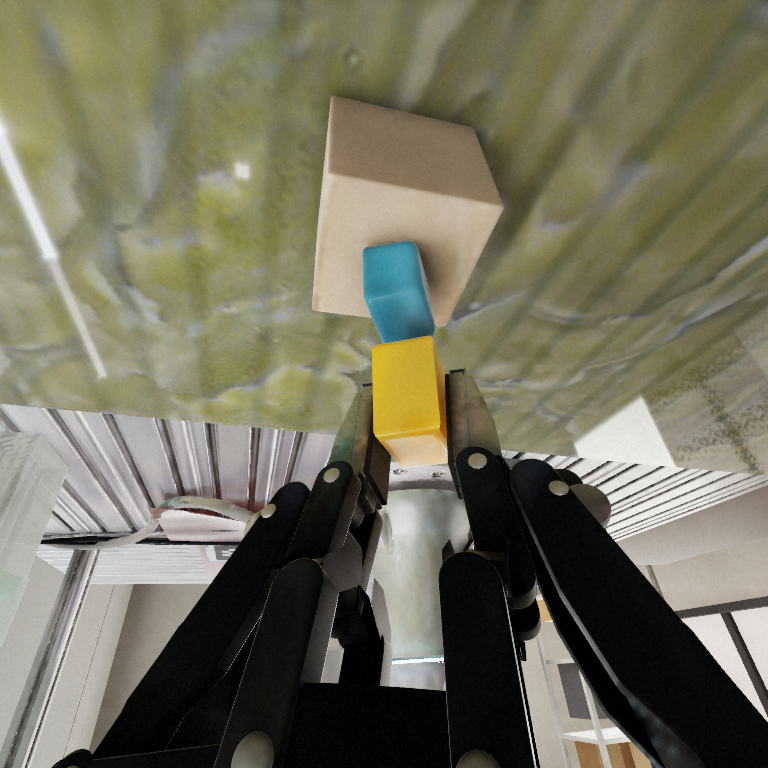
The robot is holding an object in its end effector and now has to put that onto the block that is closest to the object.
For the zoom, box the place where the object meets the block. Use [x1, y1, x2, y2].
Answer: [300, 240, 530, 470]
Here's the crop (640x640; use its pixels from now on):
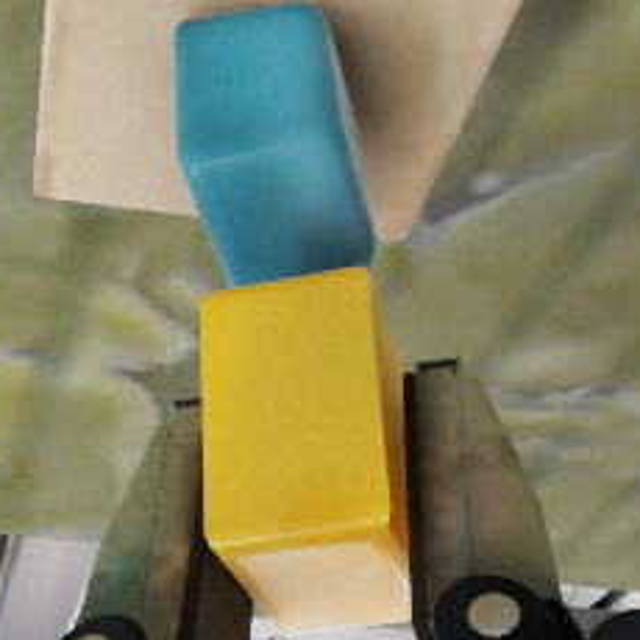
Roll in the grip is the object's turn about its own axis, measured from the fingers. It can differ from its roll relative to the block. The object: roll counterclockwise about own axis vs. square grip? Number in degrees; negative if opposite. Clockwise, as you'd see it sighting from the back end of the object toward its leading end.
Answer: 0
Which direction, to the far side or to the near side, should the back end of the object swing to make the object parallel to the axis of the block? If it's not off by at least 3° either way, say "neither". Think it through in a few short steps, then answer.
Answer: If it were straight, the object would be seen about 53° from end-on
It's seen about 60° from end-on
Its back end leans 60 - 53 = 7° to the far side, so its leading end points to the near side
=> Near side
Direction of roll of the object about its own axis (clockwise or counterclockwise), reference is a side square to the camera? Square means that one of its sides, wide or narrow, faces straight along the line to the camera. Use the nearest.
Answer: Counterclockwise
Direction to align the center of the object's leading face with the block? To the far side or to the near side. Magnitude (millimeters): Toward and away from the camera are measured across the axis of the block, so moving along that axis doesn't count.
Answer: 5.2 mm to the near side
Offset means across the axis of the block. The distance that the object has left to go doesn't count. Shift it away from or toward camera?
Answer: Toward
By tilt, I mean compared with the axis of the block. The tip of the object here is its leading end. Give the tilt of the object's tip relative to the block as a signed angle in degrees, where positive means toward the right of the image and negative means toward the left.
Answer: +2°
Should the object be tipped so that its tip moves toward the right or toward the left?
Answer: Its tip should move toward the left.
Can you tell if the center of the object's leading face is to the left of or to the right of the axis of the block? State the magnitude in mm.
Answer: 1.4 mm right
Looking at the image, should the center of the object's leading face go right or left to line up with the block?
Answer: Left
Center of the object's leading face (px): (311, 344)
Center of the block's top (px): (287, 238)
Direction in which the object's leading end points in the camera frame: [-0.03, -0.89, 0.46]
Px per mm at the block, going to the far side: 5.5
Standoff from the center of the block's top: 13.1 mm
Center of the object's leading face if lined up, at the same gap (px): (296, 319)
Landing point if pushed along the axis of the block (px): (301, 264)
